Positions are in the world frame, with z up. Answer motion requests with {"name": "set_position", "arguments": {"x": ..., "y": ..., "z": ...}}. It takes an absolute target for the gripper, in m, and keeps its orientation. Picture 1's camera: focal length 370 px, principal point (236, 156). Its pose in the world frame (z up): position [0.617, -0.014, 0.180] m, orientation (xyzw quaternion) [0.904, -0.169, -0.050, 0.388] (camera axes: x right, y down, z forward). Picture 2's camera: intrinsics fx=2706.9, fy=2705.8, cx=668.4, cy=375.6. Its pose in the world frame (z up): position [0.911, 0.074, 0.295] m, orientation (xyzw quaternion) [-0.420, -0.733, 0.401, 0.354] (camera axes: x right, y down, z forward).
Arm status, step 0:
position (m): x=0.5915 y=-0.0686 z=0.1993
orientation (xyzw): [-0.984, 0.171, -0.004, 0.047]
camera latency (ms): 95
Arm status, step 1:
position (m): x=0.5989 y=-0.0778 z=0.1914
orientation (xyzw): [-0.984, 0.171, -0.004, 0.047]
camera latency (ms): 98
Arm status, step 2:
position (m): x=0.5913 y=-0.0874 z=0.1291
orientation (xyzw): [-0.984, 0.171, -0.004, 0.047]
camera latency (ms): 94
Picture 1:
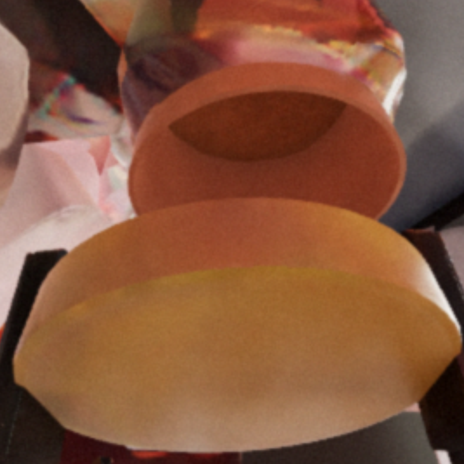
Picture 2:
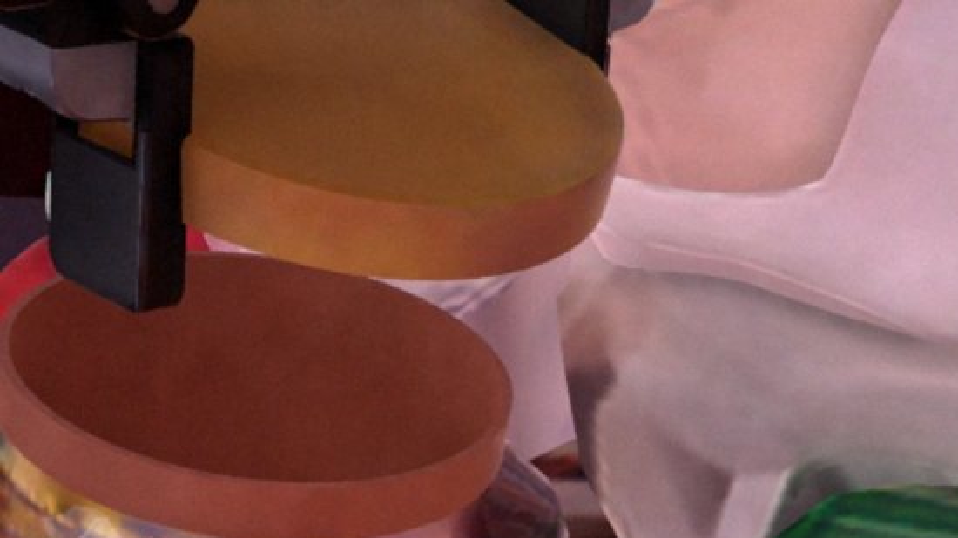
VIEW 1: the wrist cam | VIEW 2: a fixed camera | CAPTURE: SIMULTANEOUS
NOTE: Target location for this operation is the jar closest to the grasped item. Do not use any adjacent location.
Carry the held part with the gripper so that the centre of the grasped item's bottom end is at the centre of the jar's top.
{"name": "set_position", "arguments": {"x": 0.5999, "y": -0.0902, "z": 0.0945}}

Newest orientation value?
[-0.984, 0.171, -0.004, 0.047]

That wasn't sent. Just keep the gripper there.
{"name": "set_position", "arguments": {"x": 0.5913, "y": -0.0874, "z": 0.1291}}
